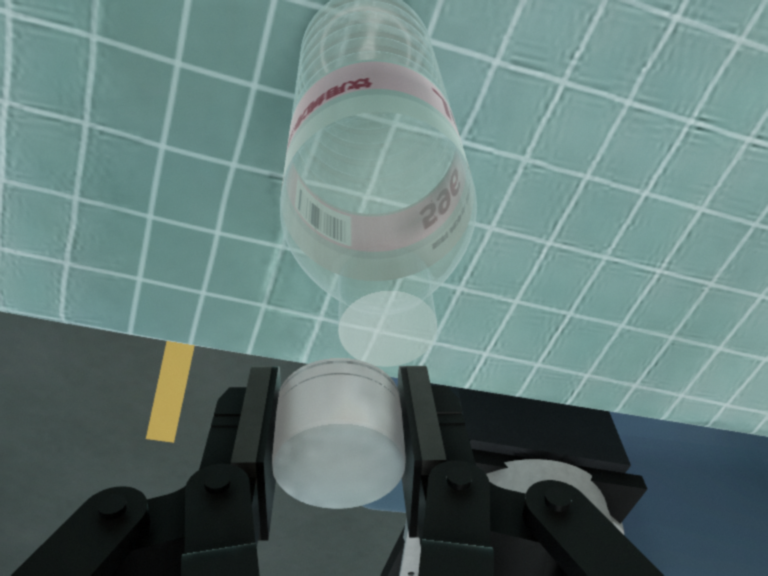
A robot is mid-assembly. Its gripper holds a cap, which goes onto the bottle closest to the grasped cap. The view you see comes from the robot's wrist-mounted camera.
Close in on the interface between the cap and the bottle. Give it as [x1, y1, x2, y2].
[230, 230, 520, 520]
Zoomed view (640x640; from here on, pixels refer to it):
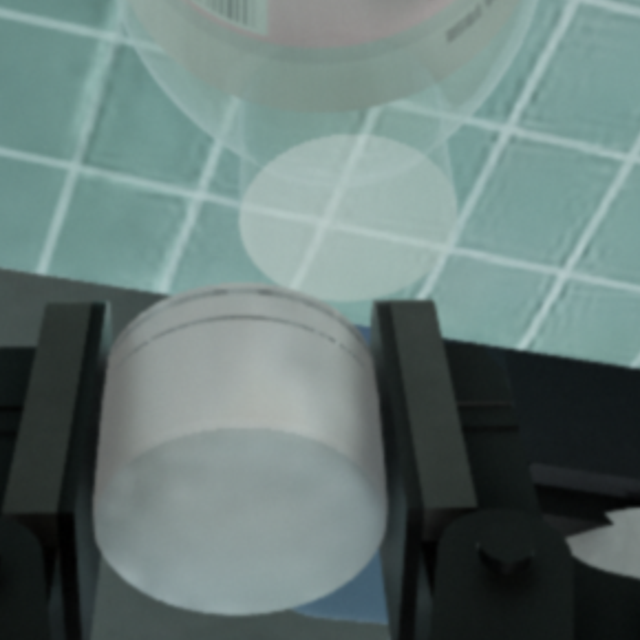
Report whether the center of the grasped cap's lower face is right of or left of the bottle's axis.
left
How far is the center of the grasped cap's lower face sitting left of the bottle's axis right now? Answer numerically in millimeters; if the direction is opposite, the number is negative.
13
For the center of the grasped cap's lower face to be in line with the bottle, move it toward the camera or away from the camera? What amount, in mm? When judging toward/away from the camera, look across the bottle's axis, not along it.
toward, 9 mm
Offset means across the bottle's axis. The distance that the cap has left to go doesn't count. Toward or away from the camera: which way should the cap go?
Toward the camera
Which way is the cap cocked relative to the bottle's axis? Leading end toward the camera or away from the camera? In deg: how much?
0°
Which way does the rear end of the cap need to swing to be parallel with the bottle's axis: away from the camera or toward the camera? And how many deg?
0°
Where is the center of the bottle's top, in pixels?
(348, 221)
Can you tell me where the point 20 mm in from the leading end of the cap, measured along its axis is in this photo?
(240, 521)
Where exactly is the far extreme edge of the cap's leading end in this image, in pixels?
(246, 471)
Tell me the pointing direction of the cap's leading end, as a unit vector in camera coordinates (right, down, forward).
[-0.05, -0.60, 0.80]
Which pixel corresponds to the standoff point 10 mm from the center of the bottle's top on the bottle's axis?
(353, 277)
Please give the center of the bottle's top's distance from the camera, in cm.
18.9 cm
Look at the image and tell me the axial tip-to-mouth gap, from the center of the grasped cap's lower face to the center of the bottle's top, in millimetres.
17 mm
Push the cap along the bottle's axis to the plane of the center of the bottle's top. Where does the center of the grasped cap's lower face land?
(241, 281)
